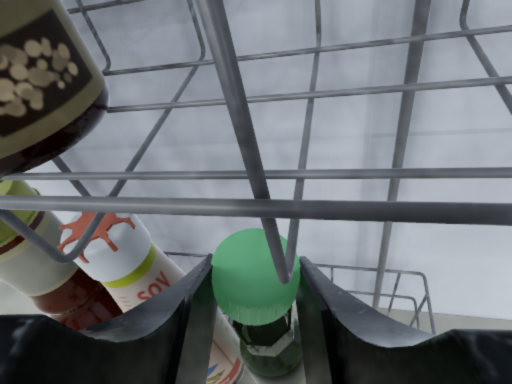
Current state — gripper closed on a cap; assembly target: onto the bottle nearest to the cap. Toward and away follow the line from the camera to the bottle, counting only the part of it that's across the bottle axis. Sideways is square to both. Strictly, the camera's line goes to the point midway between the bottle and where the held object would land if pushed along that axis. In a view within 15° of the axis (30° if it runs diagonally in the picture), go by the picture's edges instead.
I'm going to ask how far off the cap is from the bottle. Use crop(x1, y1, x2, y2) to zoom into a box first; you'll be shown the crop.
crop(170, 190, 330, 350)
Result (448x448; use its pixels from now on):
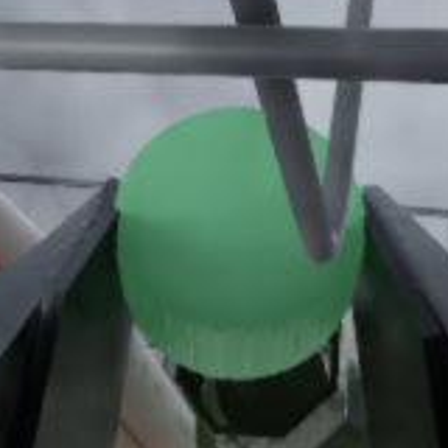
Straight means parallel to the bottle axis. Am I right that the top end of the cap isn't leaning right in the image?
No
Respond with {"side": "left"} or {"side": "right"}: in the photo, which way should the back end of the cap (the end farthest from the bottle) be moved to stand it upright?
{"side": "left"}
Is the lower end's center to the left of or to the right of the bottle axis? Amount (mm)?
right, 2.4 mm
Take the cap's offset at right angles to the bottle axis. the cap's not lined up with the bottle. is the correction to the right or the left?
to the left
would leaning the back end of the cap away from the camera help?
yes
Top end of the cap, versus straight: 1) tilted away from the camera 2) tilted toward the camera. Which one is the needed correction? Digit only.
1
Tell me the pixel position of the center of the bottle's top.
(259, 349)
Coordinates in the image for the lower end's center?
(238, 262)
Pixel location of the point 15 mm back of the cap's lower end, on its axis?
(239, 212)
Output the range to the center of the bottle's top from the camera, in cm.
16.6 cm
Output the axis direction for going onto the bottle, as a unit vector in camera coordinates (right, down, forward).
[0.19, 0.69, 0.70]
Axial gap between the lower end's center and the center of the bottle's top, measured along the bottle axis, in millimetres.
28.3 mm
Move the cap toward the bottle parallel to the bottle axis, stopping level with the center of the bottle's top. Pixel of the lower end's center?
(269, 338)
